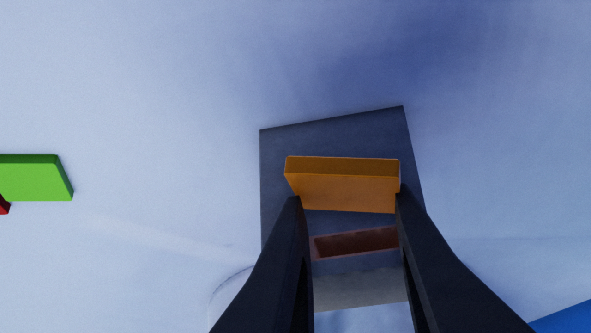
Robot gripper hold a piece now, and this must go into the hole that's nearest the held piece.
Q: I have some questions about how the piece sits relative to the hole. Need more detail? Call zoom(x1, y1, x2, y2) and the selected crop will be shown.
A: zoom(250, 120, 430, 300)
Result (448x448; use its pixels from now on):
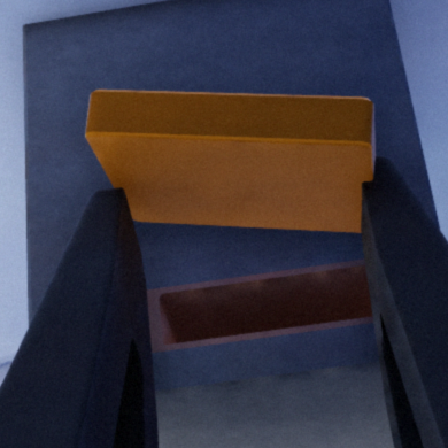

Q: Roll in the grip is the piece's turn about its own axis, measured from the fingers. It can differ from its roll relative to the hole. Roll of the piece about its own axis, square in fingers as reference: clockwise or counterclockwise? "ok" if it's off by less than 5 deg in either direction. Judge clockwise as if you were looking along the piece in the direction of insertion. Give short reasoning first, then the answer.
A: Across its leading end, its midline runs from [134, 201] to [376, 213]
Square in the fingers, that would run from [133, 222] to [375, 191]
So it's rolled about 10° clockwise
Final answer: Clockwise

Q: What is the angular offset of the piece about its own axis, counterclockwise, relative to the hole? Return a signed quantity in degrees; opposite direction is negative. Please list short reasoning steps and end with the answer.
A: Across its leading end, its midline runs from [134, 201] to [376, 213]
Matched to the hole, that would run from [134, 225] to [374, 189]
So it's rolled about 12° clockwise
Final answer: -12

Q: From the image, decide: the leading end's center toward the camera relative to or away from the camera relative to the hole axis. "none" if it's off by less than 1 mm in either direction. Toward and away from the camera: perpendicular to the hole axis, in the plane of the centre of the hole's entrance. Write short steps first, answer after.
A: Leading end at [253, 207], hole at [275, 303]
Gap along the axis ≈ 23.9 mm
Pushed straight in, it lands at [275, 306]
Its miss has a component of 3.2 px toward the camera
Scale that way ≈ 7.45 px/mm
Offset = 3.2 / 7.45 = 0.4 mm
Final answer: none

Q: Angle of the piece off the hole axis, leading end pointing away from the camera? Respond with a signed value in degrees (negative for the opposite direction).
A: 12

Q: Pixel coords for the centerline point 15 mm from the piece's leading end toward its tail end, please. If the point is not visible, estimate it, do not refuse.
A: [238, 158]

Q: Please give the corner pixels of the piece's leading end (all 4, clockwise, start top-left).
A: [136, 181], [377, 192], [375, 234], [131, 222]

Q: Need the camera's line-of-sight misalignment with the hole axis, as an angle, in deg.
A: 27 deg

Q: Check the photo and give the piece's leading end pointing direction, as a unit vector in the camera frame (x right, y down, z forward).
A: [0.19, 0.38, 0.91]
